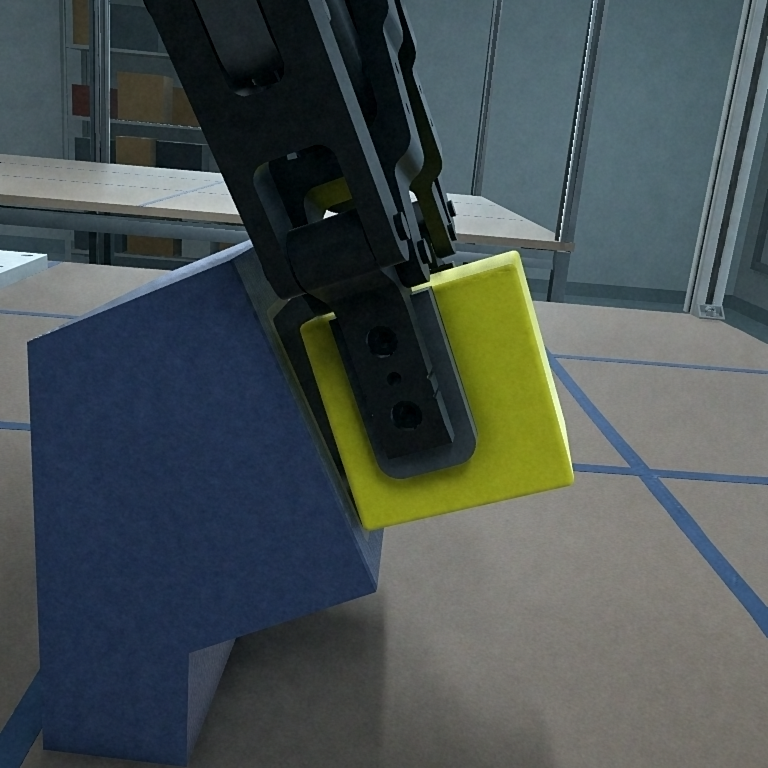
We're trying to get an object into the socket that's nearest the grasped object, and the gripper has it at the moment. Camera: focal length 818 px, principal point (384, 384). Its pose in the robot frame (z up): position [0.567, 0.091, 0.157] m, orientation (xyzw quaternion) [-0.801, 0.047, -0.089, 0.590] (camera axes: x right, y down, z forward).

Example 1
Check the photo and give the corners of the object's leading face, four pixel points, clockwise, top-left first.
(296, 326), (344, 299), (396, 466), (363, 534)

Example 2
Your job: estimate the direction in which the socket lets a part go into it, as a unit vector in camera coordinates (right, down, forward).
[-0.93, 0.34, 0.15]

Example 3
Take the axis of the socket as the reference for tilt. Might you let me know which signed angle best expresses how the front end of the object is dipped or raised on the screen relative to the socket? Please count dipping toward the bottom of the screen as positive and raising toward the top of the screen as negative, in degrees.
-5°

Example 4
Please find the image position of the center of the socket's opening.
(332, 395)

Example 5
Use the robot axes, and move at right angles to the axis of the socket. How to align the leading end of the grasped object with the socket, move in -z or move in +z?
+z

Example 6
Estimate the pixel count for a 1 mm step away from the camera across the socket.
0.8

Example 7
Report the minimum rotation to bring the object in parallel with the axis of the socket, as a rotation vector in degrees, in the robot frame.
[-3, -3, 5]

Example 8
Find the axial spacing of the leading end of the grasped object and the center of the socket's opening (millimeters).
6

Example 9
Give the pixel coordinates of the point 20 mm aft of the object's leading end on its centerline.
(428, 386)

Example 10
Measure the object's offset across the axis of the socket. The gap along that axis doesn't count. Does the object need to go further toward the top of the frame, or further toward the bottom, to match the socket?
Further toward the top

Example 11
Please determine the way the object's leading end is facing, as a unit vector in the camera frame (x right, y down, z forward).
[-0.94, 0.25, 0.22]

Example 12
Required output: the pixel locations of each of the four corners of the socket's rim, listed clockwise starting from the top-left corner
(306, 281), (377, 450), (364, 531), (272, 319)

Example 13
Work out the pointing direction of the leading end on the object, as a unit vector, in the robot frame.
[-0.87, 0.30, -0.39]

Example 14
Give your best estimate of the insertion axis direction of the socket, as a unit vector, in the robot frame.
[-0.87, 0.20, -0.45]

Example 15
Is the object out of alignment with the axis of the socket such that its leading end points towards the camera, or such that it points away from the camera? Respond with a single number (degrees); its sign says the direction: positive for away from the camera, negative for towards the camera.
4

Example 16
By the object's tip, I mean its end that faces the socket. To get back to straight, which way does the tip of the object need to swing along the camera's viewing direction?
Toward the camera

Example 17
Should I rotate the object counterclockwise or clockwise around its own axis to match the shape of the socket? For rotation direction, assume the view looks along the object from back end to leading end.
counterclockwise

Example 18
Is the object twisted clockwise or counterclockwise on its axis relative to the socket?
clockwise

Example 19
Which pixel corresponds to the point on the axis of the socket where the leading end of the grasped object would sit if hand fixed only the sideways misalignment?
(353, 387)

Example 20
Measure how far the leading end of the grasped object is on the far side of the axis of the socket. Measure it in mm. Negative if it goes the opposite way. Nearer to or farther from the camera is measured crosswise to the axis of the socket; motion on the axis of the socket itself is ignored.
-10

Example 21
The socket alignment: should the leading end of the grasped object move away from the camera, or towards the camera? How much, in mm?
10 mm away

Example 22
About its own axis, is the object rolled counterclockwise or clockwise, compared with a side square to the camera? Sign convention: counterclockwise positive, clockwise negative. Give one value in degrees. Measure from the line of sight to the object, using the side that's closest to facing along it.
11

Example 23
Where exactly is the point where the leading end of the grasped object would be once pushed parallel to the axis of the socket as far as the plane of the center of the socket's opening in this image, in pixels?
(331, 413)

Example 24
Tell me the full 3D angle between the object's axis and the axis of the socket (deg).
7
